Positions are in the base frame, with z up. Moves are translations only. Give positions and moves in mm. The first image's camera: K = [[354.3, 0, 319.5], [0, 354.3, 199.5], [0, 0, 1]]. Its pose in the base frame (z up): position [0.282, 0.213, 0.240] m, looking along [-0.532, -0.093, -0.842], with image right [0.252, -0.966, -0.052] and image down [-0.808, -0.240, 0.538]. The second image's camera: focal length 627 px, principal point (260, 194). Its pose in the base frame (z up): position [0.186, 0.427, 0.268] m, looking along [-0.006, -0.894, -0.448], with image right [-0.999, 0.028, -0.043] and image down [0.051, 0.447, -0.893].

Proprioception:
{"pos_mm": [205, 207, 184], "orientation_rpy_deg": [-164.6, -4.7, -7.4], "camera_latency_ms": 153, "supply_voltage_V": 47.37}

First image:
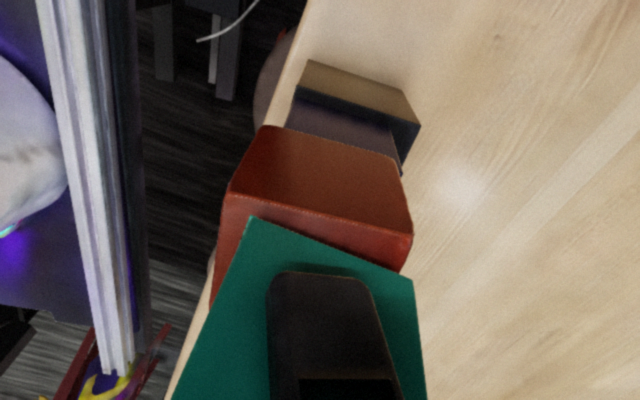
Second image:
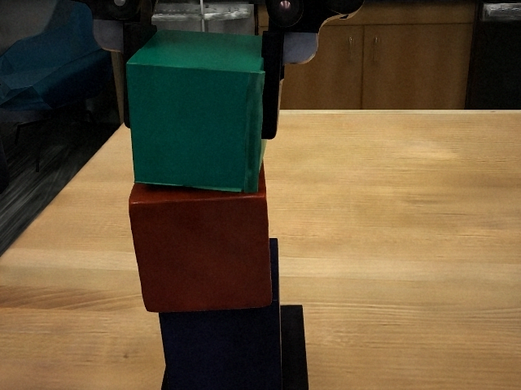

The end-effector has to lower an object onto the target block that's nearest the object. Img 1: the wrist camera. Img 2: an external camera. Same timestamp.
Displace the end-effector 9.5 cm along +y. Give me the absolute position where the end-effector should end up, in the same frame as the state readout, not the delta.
[205, 302, 184]
